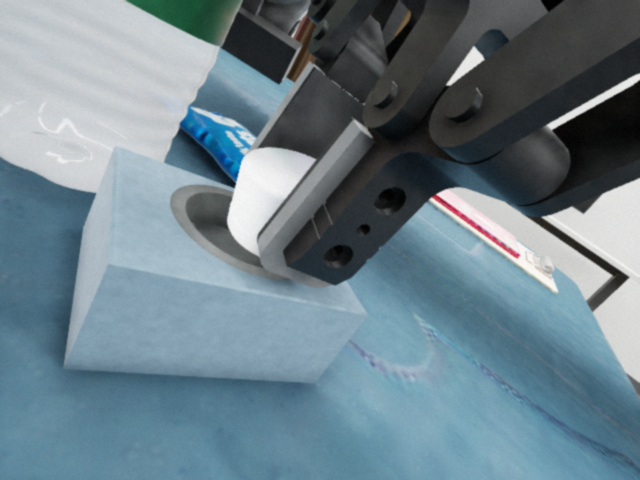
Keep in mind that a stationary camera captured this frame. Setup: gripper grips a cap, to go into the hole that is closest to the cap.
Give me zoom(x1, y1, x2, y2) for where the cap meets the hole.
zoom(120, 120, 420, 420)
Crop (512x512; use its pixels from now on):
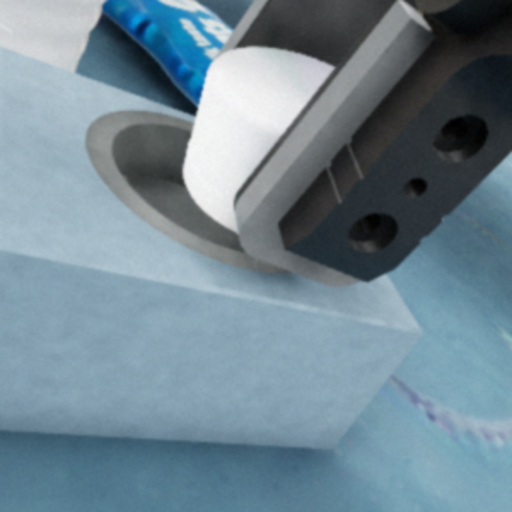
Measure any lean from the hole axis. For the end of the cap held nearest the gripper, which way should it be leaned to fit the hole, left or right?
right
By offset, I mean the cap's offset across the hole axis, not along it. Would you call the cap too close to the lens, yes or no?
Yes
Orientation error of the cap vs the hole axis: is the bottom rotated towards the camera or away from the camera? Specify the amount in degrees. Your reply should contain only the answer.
9° away
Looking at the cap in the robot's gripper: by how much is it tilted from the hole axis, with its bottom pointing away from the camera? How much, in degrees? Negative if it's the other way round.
9
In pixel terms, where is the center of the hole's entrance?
[213, 184]
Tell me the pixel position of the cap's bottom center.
[270, 191]
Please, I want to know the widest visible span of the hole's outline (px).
213
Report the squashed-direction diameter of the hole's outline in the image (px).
92
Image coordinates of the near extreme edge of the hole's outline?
[182, 228]
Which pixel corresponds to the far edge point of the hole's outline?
[236, 152]
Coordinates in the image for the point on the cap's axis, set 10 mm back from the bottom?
[290, 141]
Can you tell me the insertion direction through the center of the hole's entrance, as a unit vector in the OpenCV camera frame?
[-0.52, 0.78, 0.36]
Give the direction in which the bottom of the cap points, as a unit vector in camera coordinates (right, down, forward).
[-0.37, 0.77, 0.52]
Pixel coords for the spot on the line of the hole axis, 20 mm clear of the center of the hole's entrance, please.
[270, 84]
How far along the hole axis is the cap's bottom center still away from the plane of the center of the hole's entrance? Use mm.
4.7 mm
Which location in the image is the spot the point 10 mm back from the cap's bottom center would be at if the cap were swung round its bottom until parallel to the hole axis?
[300, 142]
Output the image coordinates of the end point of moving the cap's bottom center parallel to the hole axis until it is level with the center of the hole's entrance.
[257, 213]
